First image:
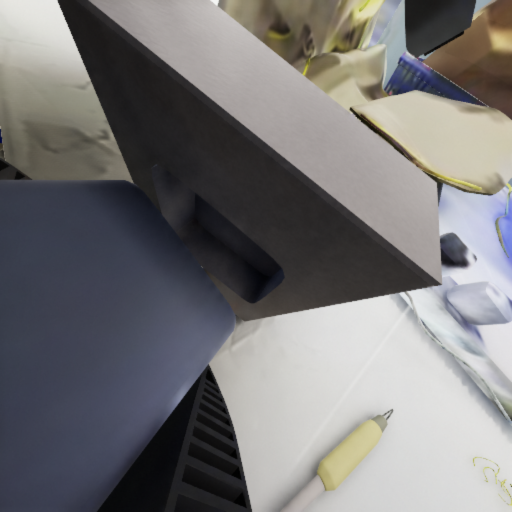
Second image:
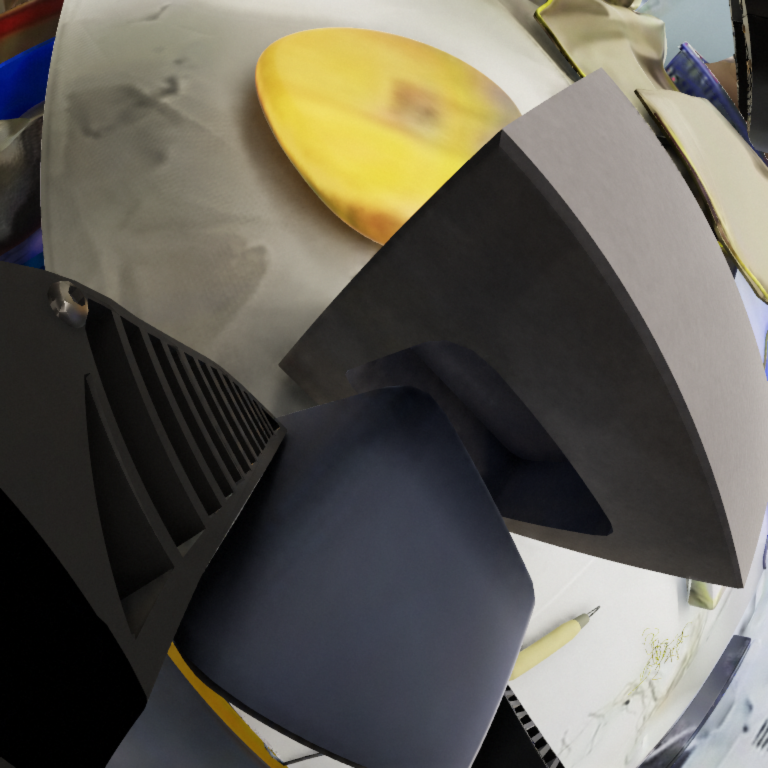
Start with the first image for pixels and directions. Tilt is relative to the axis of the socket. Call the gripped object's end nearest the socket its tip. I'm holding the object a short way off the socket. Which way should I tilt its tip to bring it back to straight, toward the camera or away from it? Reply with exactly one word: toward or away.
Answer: toward
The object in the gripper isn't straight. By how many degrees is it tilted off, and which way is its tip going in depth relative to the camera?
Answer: 19.9°, tip away from the camera
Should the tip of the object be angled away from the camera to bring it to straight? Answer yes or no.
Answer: no
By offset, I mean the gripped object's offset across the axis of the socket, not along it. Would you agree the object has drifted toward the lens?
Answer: No
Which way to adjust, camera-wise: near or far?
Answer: Near.
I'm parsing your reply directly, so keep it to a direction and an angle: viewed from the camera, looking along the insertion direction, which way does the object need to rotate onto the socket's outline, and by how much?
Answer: counterclockwise 8.4°
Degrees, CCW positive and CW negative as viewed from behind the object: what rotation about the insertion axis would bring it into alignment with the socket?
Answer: 8.4°
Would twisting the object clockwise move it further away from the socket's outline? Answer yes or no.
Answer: Yes
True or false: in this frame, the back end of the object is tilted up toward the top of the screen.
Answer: True
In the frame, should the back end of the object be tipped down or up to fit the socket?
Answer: down
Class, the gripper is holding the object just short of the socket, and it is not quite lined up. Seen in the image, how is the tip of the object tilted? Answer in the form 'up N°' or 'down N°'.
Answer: down 13.0°
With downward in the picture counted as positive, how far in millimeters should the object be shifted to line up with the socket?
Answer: +4.4 mm
